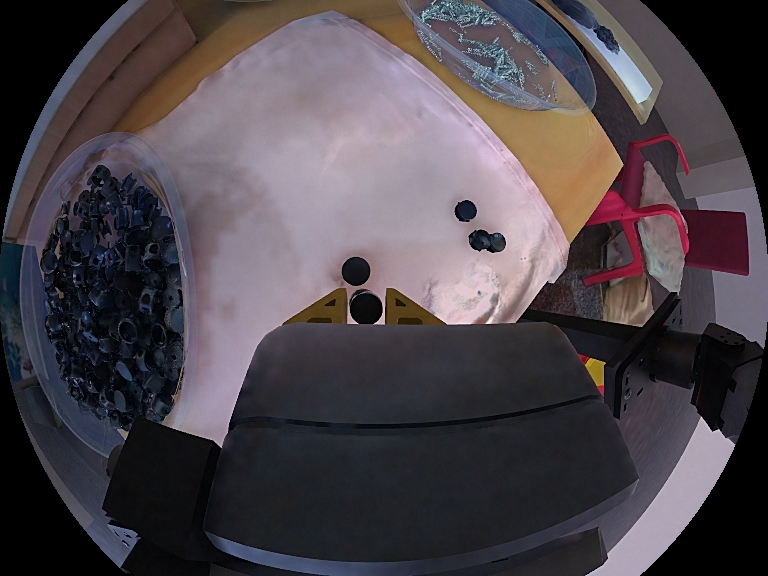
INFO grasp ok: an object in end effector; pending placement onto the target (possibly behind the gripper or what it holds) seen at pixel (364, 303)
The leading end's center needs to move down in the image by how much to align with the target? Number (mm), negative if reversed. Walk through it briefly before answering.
Leading end at [365, 305], target at [364, 303]
Gap along the axis ≈ 8.6 mm
Pushed straight on, it lands at [364, 304]
Its miss has a component of 0.4 px down in the image
Scale that way ≈ 1.79 px/mm
Offset = 0.4 / 1.79 = 0.2 mm
Answer: -0.2

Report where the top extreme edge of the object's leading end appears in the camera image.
[365, 290]

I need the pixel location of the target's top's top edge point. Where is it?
[363, 289]

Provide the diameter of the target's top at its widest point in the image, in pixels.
29 px

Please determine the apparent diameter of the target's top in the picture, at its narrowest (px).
29 px

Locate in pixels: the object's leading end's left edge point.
[350, 305]

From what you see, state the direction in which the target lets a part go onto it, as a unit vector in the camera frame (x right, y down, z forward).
[-0.15, -0.03, 0.99]

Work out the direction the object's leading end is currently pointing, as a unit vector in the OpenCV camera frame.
[-0.08, -0.13, 0.99]

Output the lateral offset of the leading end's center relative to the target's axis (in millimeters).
0.4 mm
